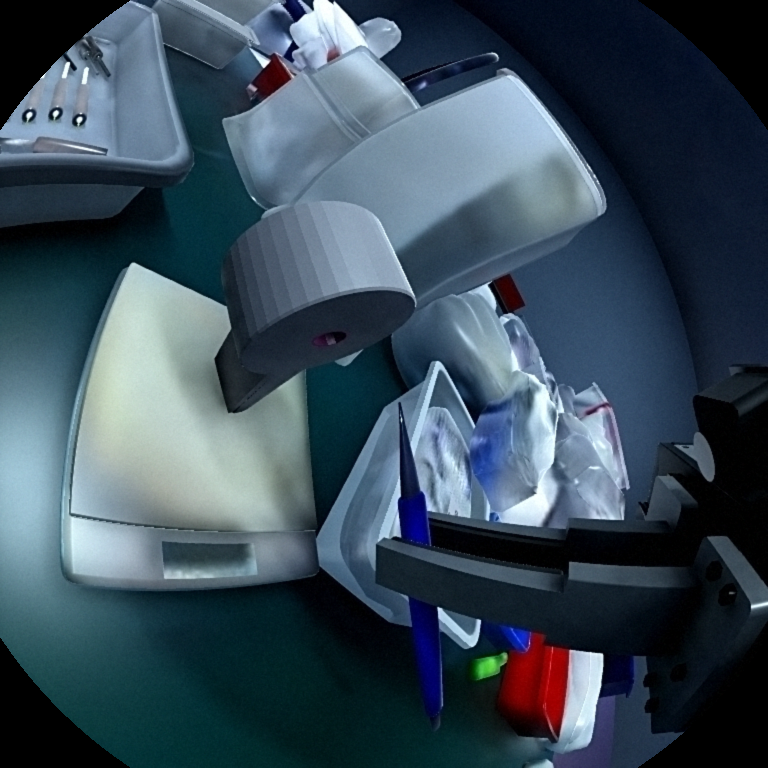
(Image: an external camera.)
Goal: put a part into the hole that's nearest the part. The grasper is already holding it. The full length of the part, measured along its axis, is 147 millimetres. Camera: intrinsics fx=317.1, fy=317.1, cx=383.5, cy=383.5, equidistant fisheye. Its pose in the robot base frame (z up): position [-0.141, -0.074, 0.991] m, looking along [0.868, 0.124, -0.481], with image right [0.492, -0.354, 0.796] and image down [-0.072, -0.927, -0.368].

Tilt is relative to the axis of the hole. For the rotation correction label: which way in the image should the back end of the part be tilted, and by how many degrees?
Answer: Right, 13°
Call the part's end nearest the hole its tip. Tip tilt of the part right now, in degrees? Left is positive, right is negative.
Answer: -13°
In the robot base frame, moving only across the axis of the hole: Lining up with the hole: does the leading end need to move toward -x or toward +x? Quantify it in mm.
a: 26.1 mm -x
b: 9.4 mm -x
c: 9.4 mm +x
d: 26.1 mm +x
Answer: b
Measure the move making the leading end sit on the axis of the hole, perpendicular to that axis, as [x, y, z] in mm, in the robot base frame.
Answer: [-9.4, 0.0, -7.0]
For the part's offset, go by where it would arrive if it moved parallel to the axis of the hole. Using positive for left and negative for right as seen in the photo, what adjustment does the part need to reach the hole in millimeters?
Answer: +10.8 mm
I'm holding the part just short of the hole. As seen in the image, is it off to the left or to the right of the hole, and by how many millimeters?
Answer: To the right, 10.8 mm
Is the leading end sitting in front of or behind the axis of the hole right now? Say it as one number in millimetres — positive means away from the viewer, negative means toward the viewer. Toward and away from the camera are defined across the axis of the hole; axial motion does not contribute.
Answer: 4.3
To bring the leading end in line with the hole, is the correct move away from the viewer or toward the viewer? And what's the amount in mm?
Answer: toward, 4.3 mm
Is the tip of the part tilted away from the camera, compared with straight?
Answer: No
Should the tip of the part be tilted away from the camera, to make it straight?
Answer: Yes
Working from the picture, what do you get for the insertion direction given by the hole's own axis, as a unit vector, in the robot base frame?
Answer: [0.00, 1.00, 0.00]
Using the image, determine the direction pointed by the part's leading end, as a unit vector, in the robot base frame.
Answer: [0.03, 0.97, 0.25]
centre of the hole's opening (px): (330, 338)
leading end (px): (399, 401)
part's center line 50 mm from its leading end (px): (420, 571)
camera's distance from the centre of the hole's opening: 8.1 cm
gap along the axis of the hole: 20.9 mm
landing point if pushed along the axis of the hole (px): (371, 329)
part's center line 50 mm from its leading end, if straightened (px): (462, 568)
